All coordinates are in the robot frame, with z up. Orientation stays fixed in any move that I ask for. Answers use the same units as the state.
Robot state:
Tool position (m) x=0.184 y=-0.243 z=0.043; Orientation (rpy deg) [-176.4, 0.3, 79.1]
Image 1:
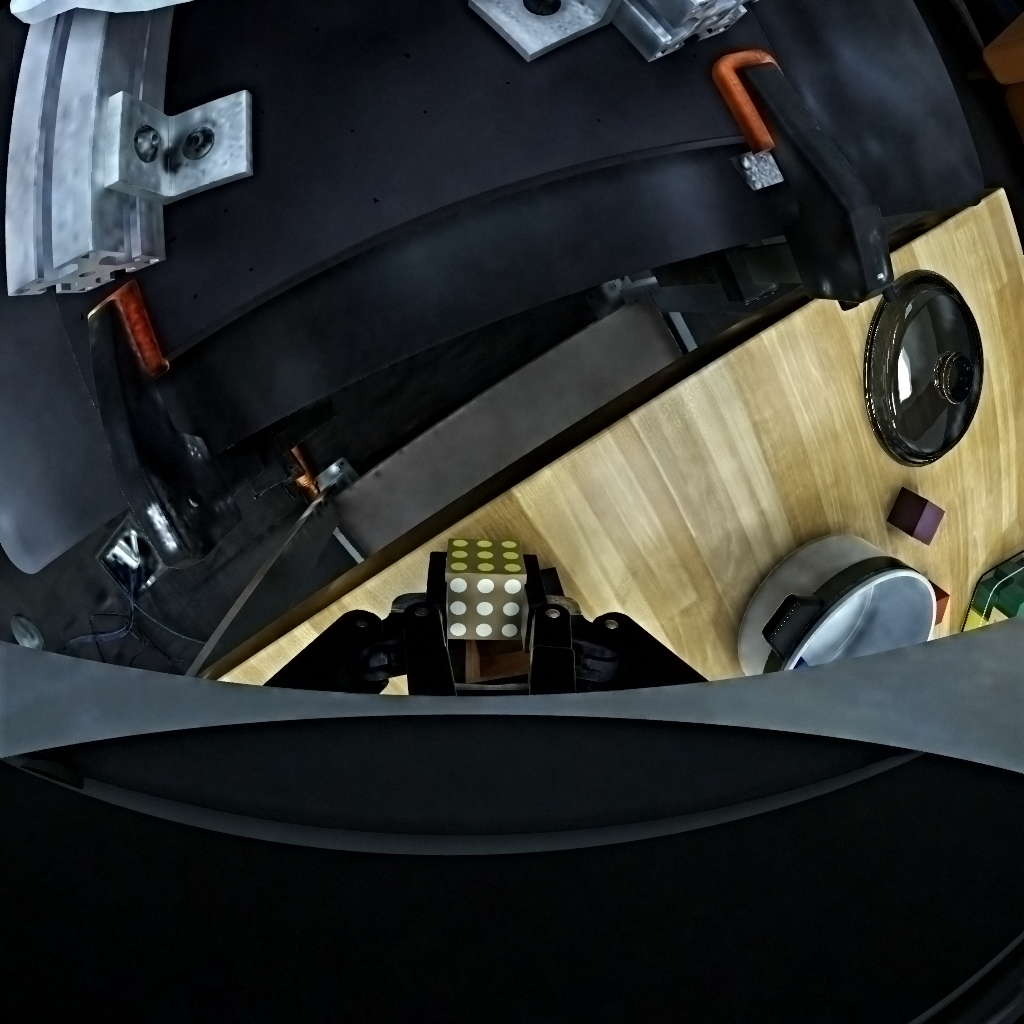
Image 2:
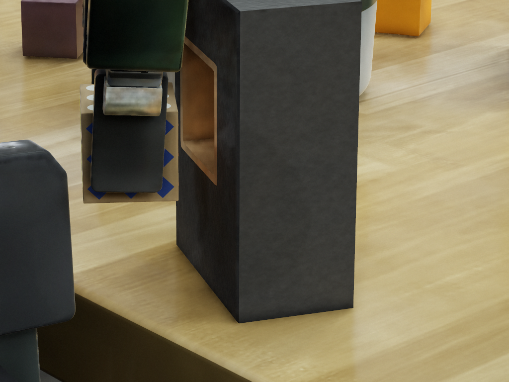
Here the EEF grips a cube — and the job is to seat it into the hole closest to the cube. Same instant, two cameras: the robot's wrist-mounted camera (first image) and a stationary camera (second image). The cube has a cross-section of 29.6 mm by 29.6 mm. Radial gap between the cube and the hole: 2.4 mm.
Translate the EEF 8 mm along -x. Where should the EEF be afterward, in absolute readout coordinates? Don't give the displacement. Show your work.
Now at x=0.184 y=-0.243 z=0.043
Move by x=-0.008 y=0.000 z=0.000
x: 0.184 - 0.008 = 0.176
y: -0.243 + 0.000 = -0.243
z: 0.043 + 0.000 = 0.043
So: x=0.176 y=-0.243 z=0.043
